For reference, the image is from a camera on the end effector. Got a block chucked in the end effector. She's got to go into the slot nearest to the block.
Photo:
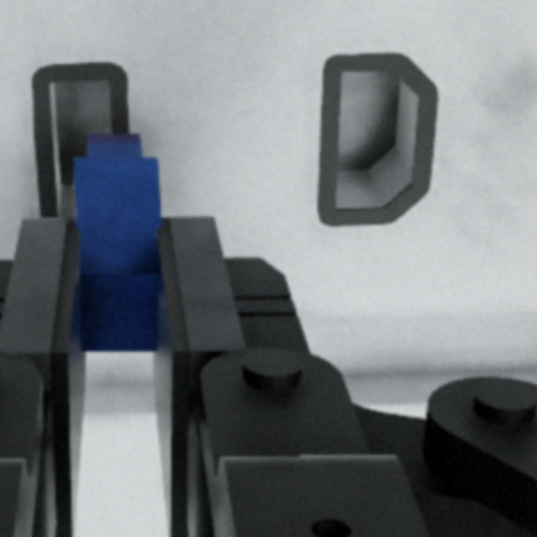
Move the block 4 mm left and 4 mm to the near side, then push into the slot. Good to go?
No. Turn the block 2° counterclockwise, as seen from its back end. Then make that move, and guide it straight in.
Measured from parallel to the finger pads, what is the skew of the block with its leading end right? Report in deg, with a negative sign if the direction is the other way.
-1
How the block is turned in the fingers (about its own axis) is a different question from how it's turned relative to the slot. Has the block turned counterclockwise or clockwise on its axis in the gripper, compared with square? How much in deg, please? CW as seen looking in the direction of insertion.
0°
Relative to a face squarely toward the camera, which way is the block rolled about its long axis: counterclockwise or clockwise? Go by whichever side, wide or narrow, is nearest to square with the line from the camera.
clockwise
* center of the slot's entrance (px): (83, 153)
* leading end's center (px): (113, 199)
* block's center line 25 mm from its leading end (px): (119, 303)
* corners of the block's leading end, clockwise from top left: (86, 133), (140, 132), (139, 261), (87, 262)
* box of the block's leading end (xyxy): [86, 132, 140, 262]
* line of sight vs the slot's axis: 25°
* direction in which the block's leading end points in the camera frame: [-0.02, -0.50, 0.87]
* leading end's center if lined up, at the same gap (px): (82, 172)
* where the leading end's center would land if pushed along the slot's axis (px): (112, 180)
